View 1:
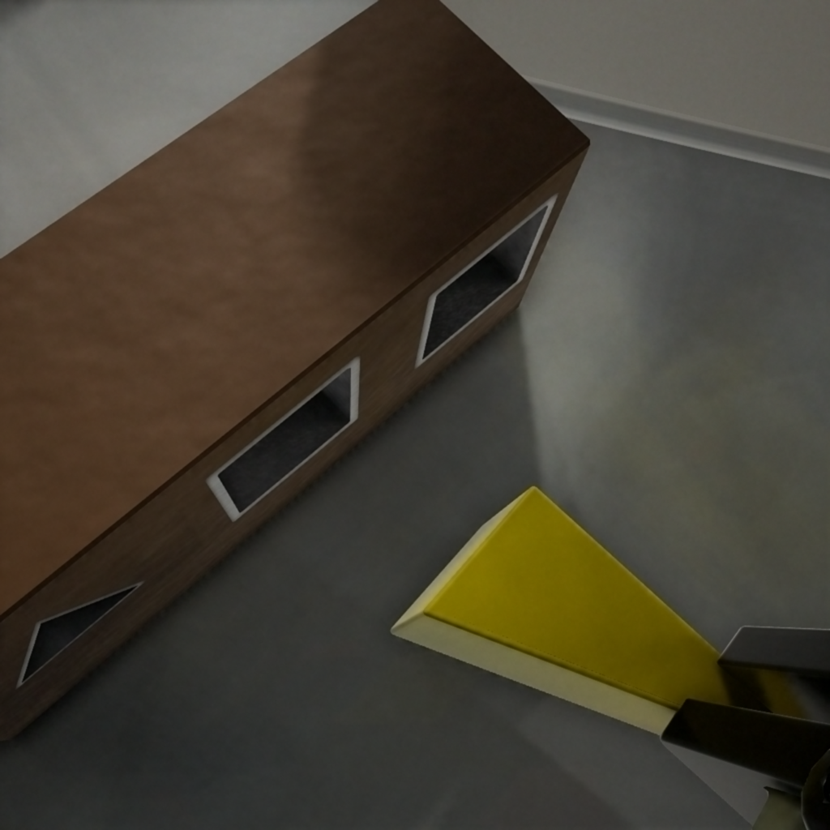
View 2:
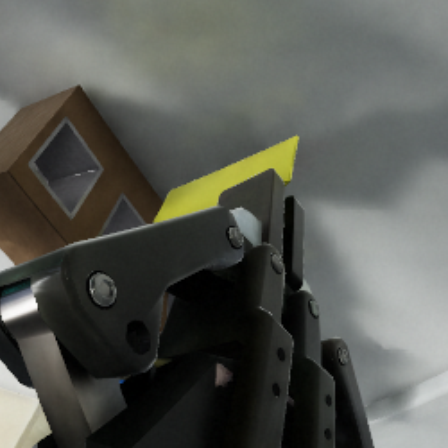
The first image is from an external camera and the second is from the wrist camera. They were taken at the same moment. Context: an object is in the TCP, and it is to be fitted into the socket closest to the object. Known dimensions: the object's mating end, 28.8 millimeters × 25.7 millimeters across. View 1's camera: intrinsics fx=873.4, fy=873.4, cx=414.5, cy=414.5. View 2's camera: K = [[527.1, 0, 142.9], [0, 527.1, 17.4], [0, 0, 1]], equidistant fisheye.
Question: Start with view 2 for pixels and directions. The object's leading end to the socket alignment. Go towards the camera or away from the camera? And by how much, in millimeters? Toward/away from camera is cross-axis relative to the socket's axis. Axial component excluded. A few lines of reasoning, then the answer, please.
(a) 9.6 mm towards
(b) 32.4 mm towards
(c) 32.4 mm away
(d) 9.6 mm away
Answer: View 2: leading end at (176, 233), socket at (126, 240)
View 1: leading end at (456, 561), socket at (291, 445)
Let g be the gap along the axis, d the offset away from view 2's camera, and s the offset downward in view 2
s ≈ 0.7 mm
In view 2 it looks 19.7 mm out along the axis: 0.77 g + 0.63 d = 19.7
In view 1 it looks 6.8 mm across the axis (right is positive): -0.76 d - 0.66 s = 6.8
Solving: g = 33.4 mm, d = -9.6 mm
Answer: d

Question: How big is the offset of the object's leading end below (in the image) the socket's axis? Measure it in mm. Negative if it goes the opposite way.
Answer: 0.7

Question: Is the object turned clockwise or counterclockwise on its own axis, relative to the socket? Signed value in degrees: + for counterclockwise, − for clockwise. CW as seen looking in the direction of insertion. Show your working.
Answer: Across its leading end, its midline runs from (158, 210) to (193, 255)
Matched to the socket, that would run from (157, 212) to (193, 253)
So it's rolled about 6° clockwise
Answer: -6

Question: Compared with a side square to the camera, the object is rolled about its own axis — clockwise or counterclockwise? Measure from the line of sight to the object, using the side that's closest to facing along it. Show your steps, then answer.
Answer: Across its leading end, its midline runs from (158, 210) to (193, 255)
Square to the camera, that would run from (166, 204) to (186, 263)
So it's rolled about 31° counterclockwise
Answer: counterclockwise

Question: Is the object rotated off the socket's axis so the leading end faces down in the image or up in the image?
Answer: down

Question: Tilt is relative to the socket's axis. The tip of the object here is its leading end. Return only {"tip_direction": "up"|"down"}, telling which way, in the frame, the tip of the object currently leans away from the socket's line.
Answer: {"tip_direction": "down"}

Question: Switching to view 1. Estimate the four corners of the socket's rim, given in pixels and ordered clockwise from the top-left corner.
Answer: (217, 475), (351, 365), (350, 421), (240, 514)

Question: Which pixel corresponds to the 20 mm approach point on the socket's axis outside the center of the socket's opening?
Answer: (370, 532)

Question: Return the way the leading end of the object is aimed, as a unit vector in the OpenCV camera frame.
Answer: [-0.73, -0.68, 0.09]

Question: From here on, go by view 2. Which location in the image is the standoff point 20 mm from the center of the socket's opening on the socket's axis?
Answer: (162, 234)

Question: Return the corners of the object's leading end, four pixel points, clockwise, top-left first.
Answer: (169, 190), (202, 233), (182, 279), (146, 233)

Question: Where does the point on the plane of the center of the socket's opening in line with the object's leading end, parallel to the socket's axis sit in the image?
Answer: (112, 244)

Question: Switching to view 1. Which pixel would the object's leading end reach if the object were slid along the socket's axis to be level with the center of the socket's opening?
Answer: (316, 409)
